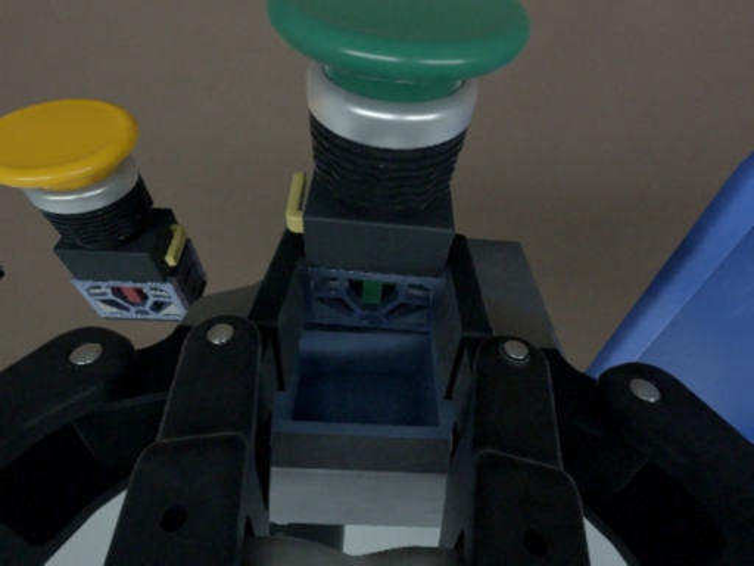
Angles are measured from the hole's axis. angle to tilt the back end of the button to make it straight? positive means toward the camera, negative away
-7°
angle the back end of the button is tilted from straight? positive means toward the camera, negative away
+7°
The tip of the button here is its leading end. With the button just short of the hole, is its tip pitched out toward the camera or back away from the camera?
Back away from the camera
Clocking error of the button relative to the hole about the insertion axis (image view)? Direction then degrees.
CW 2 deg
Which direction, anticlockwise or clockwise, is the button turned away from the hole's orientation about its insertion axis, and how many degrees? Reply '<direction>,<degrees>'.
clockwise,2
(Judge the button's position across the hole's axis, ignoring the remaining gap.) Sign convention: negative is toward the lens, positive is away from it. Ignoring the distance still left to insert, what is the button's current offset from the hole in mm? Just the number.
20.3
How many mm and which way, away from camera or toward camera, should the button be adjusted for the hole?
20.3 mm toward the camera.
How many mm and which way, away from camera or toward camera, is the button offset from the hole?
20.3 mm away from the camera.
